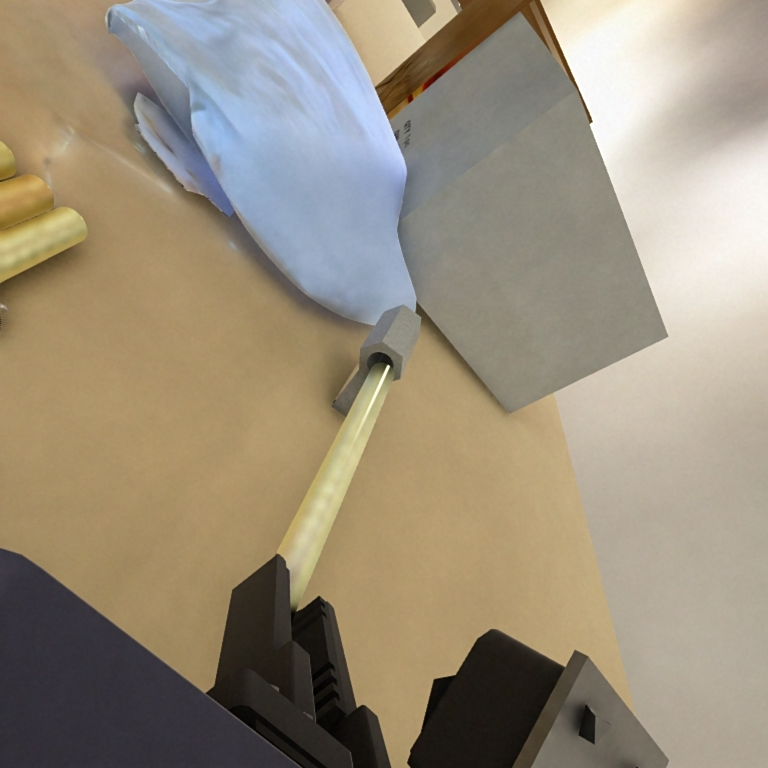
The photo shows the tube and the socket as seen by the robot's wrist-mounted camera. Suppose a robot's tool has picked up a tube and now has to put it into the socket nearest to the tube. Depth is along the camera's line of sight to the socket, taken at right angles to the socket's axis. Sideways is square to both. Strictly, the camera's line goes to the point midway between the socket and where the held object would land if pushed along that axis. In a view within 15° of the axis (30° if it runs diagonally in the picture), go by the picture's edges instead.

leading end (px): [382, 373]
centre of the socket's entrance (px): [380, 364]
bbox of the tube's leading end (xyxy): [370, 362, 394, 384]
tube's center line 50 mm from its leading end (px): [357, 427]
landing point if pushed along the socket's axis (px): [382, 373]
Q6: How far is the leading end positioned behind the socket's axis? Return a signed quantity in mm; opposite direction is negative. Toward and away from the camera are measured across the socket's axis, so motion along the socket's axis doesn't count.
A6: +4
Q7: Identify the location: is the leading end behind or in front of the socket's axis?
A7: behind
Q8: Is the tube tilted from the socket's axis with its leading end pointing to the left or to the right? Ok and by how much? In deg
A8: left, 1 degree
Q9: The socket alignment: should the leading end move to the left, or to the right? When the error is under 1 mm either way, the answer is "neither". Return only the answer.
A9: left
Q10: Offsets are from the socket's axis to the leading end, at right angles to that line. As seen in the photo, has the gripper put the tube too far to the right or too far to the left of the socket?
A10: It has put it too far to the right.
